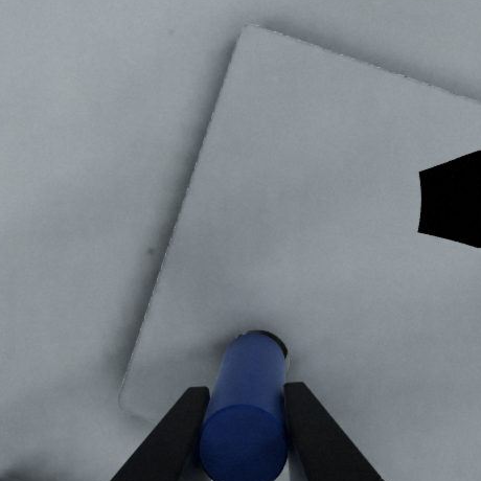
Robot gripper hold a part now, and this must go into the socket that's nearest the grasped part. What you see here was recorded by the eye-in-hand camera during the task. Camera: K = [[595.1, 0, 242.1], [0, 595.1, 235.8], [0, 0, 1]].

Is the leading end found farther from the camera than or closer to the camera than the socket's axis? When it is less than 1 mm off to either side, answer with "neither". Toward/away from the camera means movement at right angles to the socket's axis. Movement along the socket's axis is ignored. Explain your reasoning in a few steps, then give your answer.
Leading end at (253, 362), socket at (257, 362)
Gap along the axis ≈ 2.4 mm
Pushed straight in, it lands at (254, 360)
Its miss has a component of 1.7 px closer to the camera
Scale that way ≈ 3.74 px/mm
Offset = 1.7 / 3.74 = 0.5 mm
Final answer: neither
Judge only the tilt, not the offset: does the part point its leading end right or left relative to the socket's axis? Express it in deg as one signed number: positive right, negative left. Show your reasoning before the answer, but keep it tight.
Leading end at (253, 362)
30 mm back along its center line: (249, 406)
If it were straight, that would be at (250, 406)
The difference has a component of 1.2 px left
At about 4.83 px/mm, that's 1.2 / 4.83 = 0.2 mm
Its tail end leans asin(0.2 / 30) = 0° that way
Final answer: 0
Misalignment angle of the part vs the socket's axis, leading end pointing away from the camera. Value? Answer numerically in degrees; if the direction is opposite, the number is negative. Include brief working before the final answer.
If it were straight, the part would be seen about 17° from end-on
It's seen about 17° from end-on
Its tail end leans 17 - 17 = 0°
Final answer: 0
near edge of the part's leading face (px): (255, 332)
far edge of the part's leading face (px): (251, 393)
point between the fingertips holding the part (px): (240, 405)
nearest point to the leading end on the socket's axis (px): (257, 364)
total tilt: 0 deg
